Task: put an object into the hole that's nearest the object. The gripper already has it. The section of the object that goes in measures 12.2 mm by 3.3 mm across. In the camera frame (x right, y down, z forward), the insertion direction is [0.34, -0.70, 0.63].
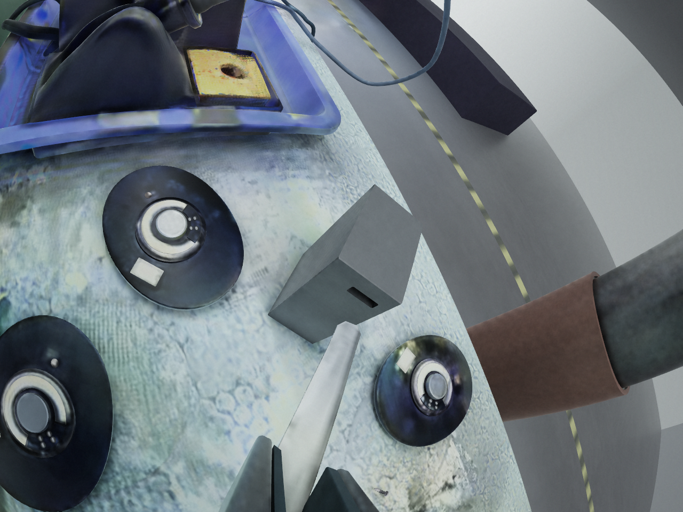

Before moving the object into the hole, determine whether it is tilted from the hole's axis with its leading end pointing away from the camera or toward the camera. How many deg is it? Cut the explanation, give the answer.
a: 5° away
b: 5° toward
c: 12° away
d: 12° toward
c
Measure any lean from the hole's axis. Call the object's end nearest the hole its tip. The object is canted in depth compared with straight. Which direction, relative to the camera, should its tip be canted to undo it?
Toward the camera
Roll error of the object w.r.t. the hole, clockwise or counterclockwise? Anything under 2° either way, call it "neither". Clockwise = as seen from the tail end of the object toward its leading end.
Counterclockwise
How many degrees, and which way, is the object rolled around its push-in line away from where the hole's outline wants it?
23° counterclockwise.
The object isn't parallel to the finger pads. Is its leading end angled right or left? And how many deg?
1° right
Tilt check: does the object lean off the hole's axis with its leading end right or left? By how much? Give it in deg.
1° left
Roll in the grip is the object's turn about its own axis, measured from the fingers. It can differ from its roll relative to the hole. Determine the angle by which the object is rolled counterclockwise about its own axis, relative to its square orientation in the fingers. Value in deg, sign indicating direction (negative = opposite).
+10
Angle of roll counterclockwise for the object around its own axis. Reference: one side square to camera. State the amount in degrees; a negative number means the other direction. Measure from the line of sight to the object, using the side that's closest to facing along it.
-2
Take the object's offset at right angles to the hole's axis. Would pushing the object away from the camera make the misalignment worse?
No
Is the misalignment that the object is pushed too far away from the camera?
No
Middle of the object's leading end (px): [350, 325]
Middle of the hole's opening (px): [362, 297]
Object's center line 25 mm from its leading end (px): [330, 378]
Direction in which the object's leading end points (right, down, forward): [0.29, -0.57, 0.77]
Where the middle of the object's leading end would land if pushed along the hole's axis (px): [362, 295]
